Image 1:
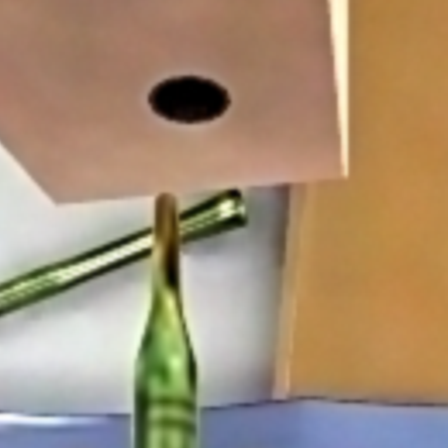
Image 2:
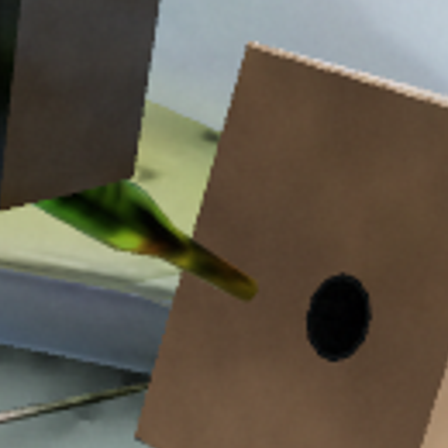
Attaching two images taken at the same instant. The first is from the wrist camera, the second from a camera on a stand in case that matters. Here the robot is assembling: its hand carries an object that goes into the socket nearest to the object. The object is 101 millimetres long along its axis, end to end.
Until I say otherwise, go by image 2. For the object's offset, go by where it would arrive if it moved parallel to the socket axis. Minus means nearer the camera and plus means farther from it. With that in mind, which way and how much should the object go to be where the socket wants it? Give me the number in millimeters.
-2.4 mm
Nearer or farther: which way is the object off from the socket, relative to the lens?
Farther
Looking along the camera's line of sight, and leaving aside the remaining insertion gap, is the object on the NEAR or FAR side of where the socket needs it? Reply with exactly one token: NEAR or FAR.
FAR
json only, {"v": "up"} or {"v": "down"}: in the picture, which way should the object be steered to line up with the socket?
{"v": "down"}
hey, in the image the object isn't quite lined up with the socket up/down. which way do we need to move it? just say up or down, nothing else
down
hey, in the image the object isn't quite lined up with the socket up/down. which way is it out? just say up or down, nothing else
up
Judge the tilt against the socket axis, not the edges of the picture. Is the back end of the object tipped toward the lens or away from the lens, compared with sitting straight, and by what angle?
Toward the lens, 7°
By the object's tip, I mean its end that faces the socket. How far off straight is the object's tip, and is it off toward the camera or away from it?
7°, away from the camera
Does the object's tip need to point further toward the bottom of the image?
No
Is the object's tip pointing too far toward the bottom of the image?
Yes
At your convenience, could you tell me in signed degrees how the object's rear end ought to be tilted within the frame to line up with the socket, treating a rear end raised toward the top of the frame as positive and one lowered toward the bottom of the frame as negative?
-13°
